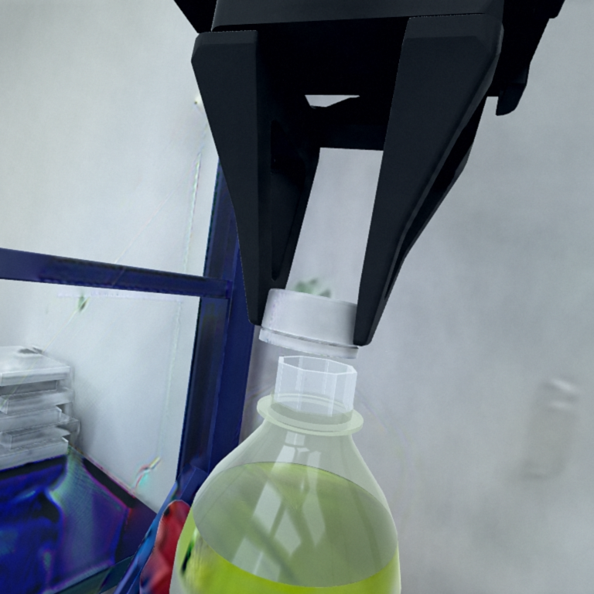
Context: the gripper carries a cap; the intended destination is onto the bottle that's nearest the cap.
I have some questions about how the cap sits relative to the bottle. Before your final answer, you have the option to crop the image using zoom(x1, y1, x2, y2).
zoom(220, 250, 380, 410)
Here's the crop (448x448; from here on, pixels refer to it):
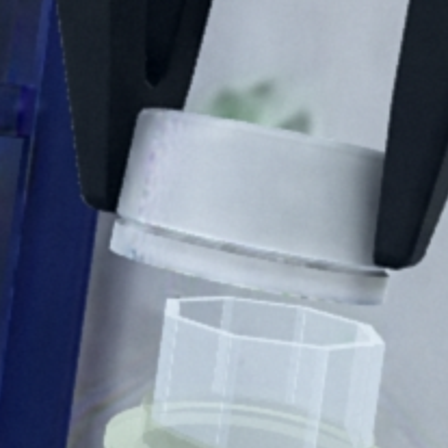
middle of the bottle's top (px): (271, 320)
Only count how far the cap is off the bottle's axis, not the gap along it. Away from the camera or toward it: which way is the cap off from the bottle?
away
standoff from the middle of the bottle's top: 4.0 mm
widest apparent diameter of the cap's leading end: 279 px
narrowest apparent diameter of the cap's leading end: 25 px
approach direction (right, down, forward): [-0.13, 0.99, 0.02]
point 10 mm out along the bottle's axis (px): (283, 228)
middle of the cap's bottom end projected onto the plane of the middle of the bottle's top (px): (241, 309)
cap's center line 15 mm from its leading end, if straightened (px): (264, 139)
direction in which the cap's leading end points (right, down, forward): [-0.19, 0.98, -0.03]
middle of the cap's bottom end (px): (246, 273)
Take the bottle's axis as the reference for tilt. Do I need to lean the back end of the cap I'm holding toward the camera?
Yes.
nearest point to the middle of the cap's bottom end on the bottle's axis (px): (276, 283)
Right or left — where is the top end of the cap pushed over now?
It is pushed over to the right.
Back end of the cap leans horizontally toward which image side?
Right
